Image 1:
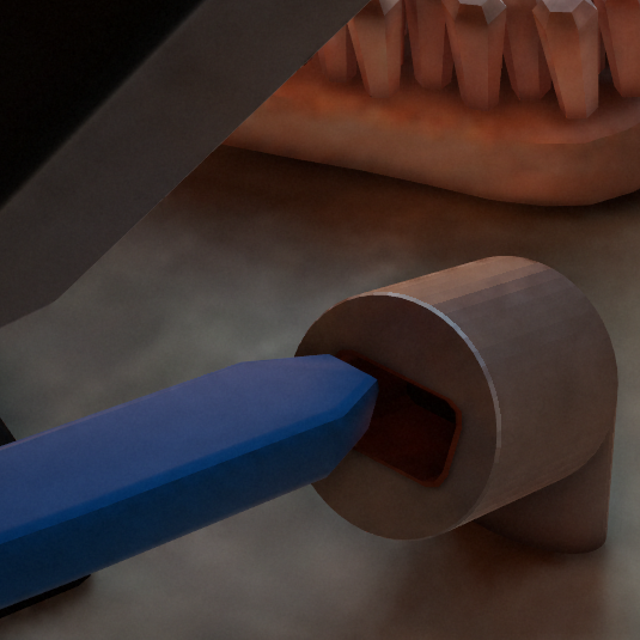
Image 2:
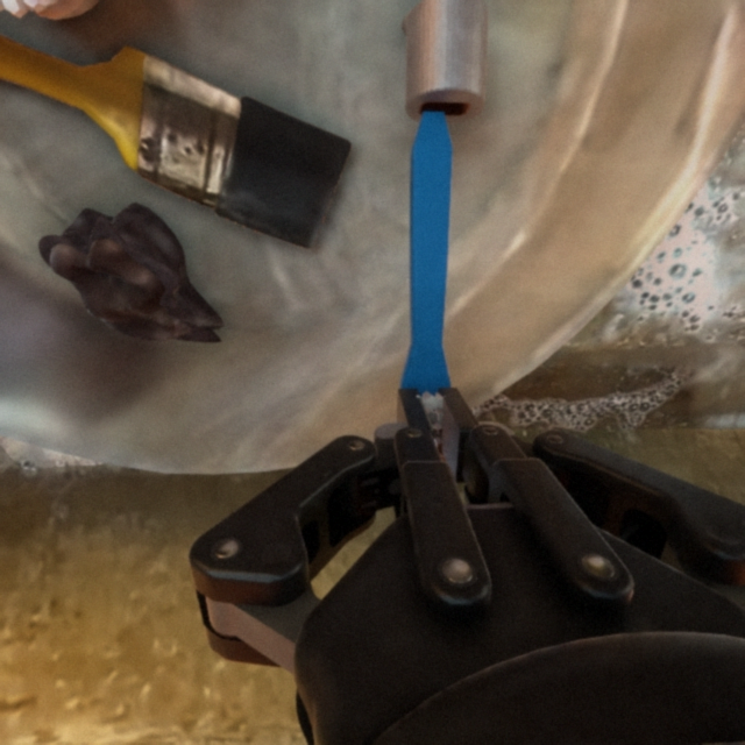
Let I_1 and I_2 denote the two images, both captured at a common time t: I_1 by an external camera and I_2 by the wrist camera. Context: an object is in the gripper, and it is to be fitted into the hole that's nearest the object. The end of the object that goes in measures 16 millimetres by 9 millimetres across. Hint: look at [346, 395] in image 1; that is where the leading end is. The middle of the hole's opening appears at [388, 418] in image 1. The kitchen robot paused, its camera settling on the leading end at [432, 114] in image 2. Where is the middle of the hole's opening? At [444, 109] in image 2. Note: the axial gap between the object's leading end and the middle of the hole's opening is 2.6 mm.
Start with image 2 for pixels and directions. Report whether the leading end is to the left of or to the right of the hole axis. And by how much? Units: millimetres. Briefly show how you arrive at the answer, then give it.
Leading end at [432, 114], hole at [444, 109]
Gap along the axis ≈ 2.6 mm
Pushed straight in, it lands at [432, 107]
Its miss has a component of 11.9 px to the left
Scale that way ≈ 2.63 px/mm
Offset = 11.9 / 2.63 = 4.5 mm
So: 4.5 mm left
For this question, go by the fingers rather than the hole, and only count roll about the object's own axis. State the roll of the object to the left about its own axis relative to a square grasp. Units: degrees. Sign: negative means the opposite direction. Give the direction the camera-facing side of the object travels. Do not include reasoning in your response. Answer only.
1
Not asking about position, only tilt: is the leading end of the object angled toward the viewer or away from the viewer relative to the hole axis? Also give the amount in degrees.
1° toward
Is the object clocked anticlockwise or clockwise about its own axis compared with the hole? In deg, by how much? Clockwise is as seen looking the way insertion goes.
1° clockwise
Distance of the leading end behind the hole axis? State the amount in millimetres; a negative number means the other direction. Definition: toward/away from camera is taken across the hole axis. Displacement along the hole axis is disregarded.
-2.2
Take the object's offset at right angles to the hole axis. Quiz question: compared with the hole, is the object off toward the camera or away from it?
Toward it
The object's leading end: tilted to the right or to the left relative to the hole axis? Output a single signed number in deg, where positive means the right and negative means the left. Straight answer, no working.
0
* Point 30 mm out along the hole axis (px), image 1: [240, 473]
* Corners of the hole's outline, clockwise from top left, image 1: [340, 347], [461, 408], [437, 489], [318, 427]
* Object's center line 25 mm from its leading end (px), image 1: [221, 442]
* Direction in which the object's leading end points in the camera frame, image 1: [0.53, -0.18, 0.83]
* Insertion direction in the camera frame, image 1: [0.53, -0.16, 0.83]
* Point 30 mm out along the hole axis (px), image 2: [441, 191]
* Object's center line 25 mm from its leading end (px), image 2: [430, 184]
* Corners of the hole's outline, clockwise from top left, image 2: [423, 102], [470, 103], [463, 115], [419, 114]
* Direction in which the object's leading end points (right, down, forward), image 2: [0.00, -0.98, -0.19]
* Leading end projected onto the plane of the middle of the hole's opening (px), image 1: [358, 391]
